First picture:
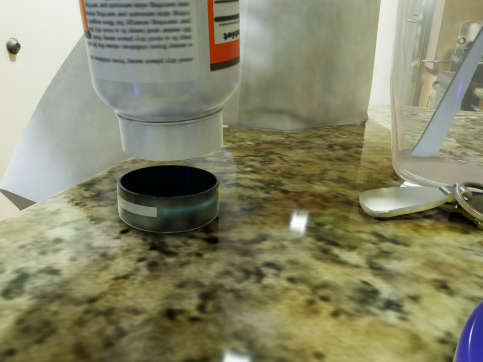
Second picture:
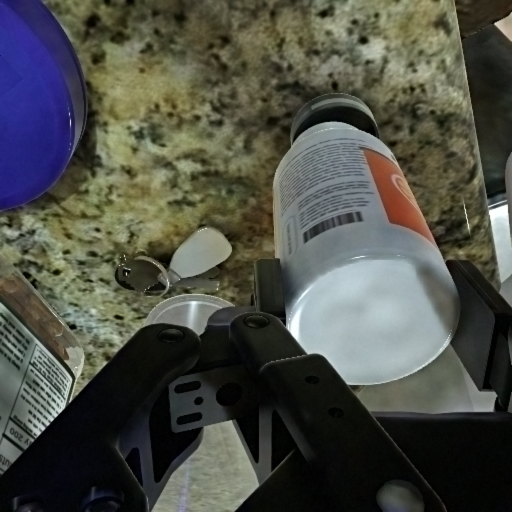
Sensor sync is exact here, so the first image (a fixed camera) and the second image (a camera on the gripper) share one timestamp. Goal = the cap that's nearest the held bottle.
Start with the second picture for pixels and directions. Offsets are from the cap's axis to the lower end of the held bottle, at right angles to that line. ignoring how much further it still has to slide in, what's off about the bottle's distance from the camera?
it's too close

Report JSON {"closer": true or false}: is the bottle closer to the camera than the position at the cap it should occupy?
{"closer": true}

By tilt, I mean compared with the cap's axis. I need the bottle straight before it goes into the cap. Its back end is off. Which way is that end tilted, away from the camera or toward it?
Toward the camera.

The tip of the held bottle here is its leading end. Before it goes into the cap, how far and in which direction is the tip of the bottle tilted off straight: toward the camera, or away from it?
6.7° away from the camera

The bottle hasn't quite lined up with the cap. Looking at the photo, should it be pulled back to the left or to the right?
It should be pulled back to the right.
